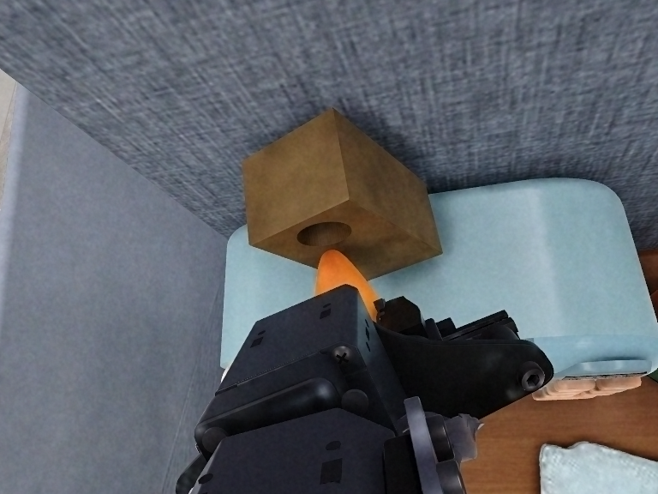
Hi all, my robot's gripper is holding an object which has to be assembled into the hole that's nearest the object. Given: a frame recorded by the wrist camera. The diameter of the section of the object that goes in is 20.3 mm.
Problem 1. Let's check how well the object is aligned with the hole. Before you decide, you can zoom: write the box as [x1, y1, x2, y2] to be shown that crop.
[300, 210, 400, 310]
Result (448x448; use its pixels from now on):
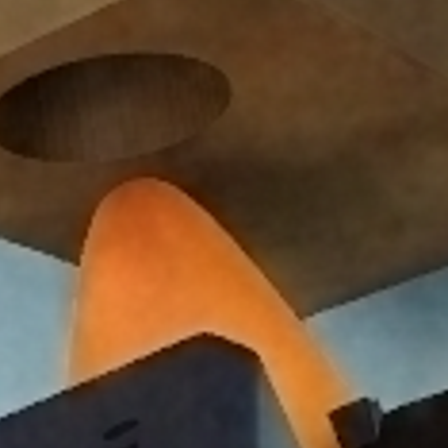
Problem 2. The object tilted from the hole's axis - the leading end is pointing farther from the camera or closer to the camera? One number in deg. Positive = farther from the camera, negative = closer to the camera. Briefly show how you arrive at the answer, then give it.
If it were straight, the object would be seen about 67° from end-on
It's seen about 67° from end-on
Its rear end leans 67 - 67 = 0°
Final answer: 0
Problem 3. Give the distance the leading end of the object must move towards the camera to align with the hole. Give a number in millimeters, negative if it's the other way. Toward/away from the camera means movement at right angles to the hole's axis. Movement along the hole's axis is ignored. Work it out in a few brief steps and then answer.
Leading end at (131,183), hole at (109,110)
Gap along the axis ≈ 3.6 mm
Pushed straight in, it lands at (125,146)
Its miss has a component of 38.7 px farther from the camera
Scale that way ≈ 4.64 px/mm
Offset = 38.7 / 4.64 = 8.3 mm
Final answer: 8.3
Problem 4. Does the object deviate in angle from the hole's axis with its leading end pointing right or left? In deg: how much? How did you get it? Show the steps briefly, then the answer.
Leading end at (131,183)
10 mm back along its center line: (161,284)
If it were straight, that would be at (147,288)
The difference has a component of 14.1 px right
At about 11.37 px/mm, that's 14.1 / 11.37 = 1.2 mm
Its rear end leans asin(1.2 / 10) = 7° that way, so its leading end points left
Final answer: 7° left
